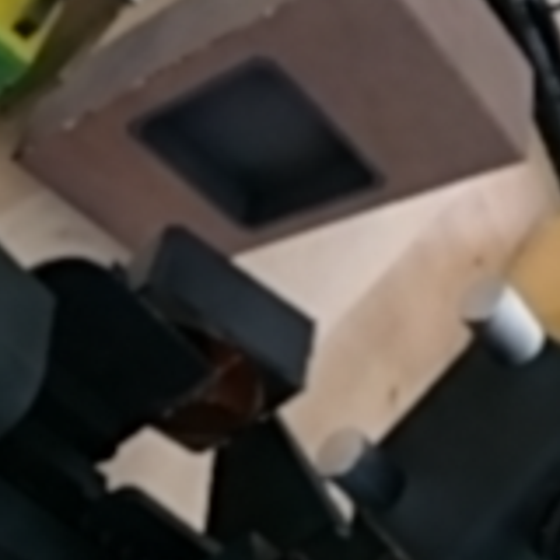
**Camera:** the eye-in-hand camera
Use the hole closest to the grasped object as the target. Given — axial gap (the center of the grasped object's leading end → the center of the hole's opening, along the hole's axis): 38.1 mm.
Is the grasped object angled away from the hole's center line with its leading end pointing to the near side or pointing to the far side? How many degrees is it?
12.1° to the far side

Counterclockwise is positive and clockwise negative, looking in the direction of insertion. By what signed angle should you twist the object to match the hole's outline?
-12.7°

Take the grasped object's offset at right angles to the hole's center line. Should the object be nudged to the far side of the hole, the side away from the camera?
No

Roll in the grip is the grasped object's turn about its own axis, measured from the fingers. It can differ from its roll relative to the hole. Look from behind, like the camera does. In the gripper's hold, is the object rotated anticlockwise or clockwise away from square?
It's rotated anticlockwise by 10.0 degrees.

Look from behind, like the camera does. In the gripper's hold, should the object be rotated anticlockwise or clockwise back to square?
It should be rotated clockwise by 10.0 degrees.

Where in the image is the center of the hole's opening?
(254, 154)

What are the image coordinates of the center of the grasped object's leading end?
(197, 315)

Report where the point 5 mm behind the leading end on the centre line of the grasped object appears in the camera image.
(192, 331)

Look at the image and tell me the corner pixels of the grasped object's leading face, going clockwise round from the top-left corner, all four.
(77, 309), (174, 214), (326, 322), (215, 397)

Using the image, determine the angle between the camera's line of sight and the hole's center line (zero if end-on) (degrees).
49.6

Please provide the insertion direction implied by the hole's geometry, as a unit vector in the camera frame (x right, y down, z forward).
[0.20, -0.85, 0.50]

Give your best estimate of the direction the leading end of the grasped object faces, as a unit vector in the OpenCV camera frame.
[0.16, -0.73, 0.67]

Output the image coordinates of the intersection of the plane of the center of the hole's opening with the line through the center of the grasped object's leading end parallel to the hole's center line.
(235, 188)

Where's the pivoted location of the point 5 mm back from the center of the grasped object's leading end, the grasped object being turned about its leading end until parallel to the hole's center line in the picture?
(191, 333)
